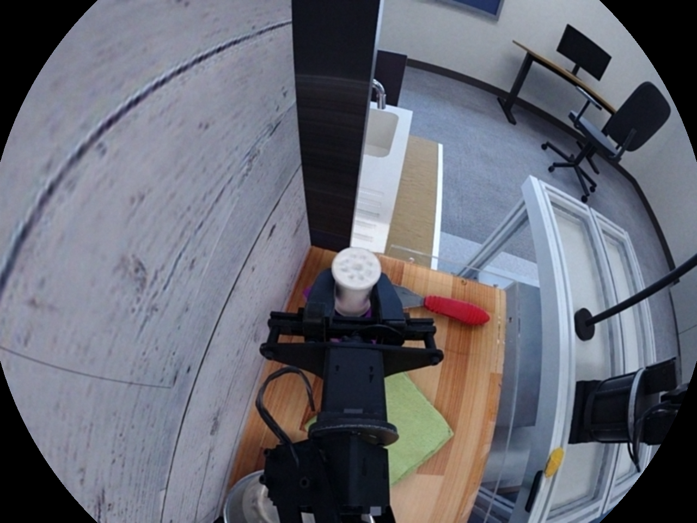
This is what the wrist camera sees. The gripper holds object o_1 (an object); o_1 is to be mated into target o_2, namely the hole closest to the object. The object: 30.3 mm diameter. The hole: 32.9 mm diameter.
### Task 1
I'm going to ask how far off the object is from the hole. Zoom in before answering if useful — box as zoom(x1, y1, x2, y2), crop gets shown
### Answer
zoom(300, 260, 400, 360)
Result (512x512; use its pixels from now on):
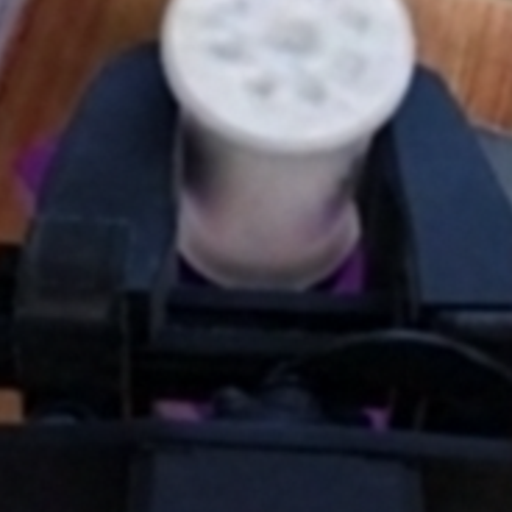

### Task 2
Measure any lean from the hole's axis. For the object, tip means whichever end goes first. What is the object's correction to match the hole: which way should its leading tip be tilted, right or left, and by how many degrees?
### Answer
Left, 2 degrees

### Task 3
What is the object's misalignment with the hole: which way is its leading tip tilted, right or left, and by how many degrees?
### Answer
Right, 2 degrees

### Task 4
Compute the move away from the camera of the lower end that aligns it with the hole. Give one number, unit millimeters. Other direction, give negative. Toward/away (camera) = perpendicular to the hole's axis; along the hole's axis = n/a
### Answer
2.3

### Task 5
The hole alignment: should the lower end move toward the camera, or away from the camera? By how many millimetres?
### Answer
Away, 2.3 mm

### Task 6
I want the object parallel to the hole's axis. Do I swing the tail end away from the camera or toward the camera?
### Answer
Toward

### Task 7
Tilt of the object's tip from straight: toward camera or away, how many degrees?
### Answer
Toward, 4°

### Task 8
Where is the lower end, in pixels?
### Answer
(264, 204)

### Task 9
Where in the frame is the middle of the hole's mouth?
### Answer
(259, 222)

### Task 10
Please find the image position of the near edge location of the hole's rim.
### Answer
(238, 316)

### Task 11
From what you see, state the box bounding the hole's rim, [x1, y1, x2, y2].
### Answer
[160, 131, 358, 318]

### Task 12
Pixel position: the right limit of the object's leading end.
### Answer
(361, 224)

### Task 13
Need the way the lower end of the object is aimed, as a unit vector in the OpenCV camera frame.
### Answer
[-0.05, 0.53, 0.85]

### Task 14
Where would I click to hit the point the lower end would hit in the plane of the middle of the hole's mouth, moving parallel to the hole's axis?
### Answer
(257, 235)

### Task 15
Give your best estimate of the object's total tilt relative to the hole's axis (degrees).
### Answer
4 deg
